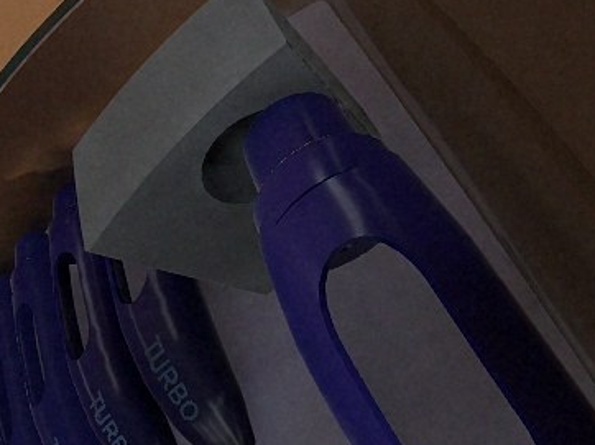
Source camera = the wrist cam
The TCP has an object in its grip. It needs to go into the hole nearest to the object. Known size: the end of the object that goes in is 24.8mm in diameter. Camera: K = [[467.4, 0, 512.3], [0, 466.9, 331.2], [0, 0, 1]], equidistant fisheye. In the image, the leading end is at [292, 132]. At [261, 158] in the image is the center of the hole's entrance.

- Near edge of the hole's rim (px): [239, 119]
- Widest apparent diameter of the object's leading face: 108 px
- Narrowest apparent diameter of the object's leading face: 70 px
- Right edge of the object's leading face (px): [339, 108]
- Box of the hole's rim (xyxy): [201, 107, 319, 204]
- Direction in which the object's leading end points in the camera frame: [-0.56, -0.81, 0.15]
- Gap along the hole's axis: 2.7 mm
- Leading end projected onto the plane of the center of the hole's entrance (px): [288, 125]
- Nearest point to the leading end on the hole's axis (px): [265, 166]
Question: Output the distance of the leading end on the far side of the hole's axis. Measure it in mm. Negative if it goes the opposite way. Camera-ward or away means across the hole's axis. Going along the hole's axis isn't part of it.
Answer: -5.8
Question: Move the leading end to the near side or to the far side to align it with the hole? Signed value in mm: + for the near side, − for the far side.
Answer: -5.8
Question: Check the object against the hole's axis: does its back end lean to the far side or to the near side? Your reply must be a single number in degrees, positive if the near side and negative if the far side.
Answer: +1
